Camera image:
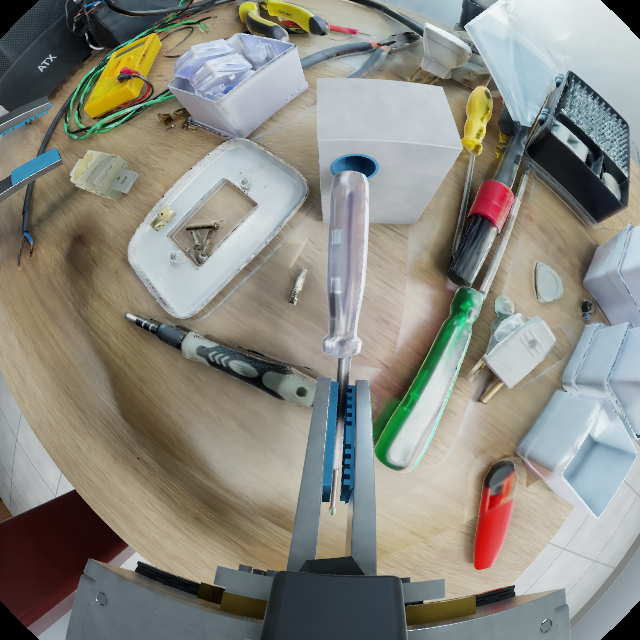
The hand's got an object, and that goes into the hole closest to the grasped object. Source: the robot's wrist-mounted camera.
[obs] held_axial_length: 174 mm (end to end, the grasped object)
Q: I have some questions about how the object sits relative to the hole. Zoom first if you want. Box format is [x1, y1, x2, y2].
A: [210, 110, 440, 340]
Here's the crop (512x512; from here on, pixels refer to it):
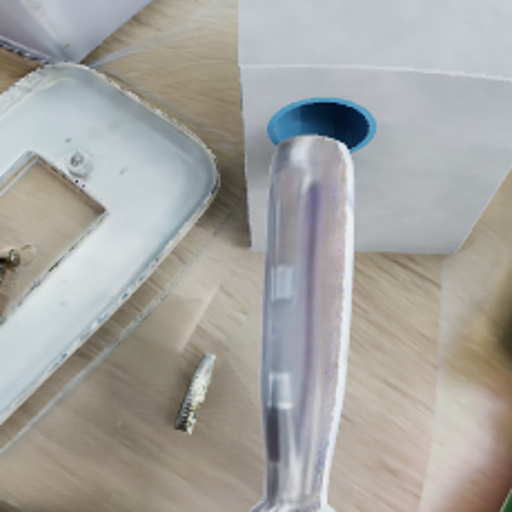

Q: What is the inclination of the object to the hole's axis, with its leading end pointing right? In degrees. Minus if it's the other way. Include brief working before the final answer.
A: Leading end at (312, 144)
50 mm back along its center line: (302, 386)
If it were straight, that would be at (324, 379)
The difference has a component of 23.0 px left
At about 5.36 px/mm, that's 23.0 / 5.36 = 4.3 mm
Its back end leans asin(4.3 / 50) = 5° that way, so its leading end points right
Final answer: 5

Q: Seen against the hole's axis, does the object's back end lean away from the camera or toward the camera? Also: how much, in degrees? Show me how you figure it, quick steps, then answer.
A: If it were straight, the object would be seen about 56° from end-on
It's seen about 67° from end-on
Its back end leans 67 - 56 = 11° away from the camera, so its leading end points toward the camera
Final answer: away, 11°

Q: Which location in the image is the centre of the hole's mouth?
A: (322, 129)

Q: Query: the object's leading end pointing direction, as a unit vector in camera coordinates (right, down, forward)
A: [0.05, -0.99, -0.09]

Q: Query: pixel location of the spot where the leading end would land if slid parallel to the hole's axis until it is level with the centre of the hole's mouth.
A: (311, 130)
